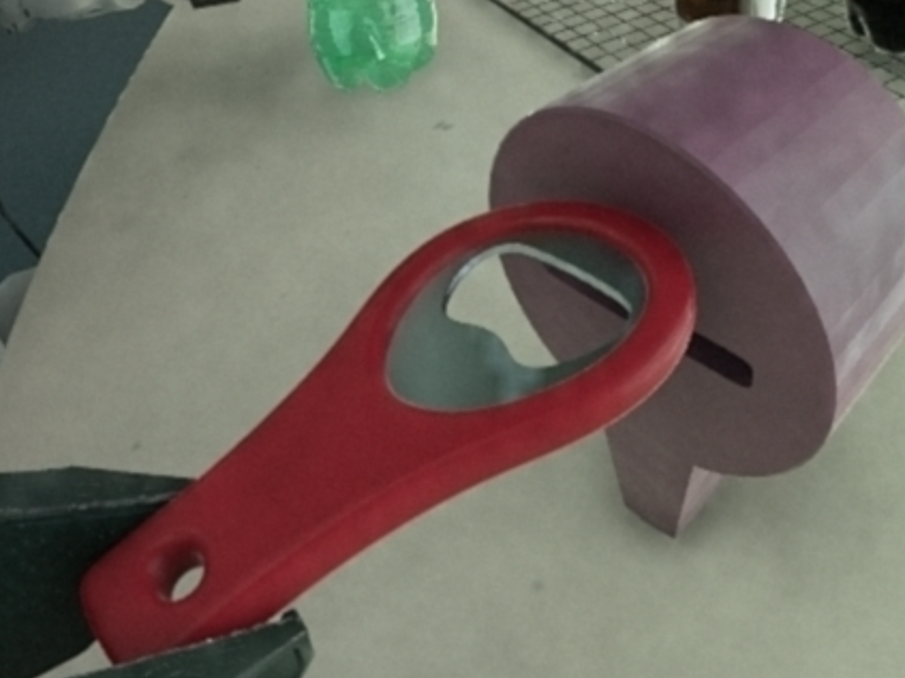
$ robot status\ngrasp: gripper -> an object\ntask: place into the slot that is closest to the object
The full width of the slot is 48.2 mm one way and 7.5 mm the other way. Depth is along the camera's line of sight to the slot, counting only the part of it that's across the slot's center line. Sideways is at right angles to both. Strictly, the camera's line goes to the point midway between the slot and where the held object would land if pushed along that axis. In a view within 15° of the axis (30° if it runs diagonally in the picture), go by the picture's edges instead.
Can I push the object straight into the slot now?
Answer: Not yet. Turn the object 6° clockwise, as seen from its rear end. Shift the object 11.6 mm toward the bottom of the picture and 18.2 mm further from the camera. Then guide it straight in.
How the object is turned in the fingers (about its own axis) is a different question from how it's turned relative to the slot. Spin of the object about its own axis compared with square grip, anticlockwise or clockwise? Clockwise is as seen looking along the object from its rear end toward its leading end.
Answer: Anticlockwise
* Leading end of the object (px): [636, 222]
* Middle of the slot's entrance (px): [638, 313]
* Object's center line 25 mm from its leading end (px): [521, 313]
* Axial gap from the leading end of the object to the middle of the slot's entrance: 0.8 mm
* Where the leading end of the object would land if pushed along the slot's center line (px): [640, 220]
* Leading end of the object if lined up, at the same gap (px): [635, 316]
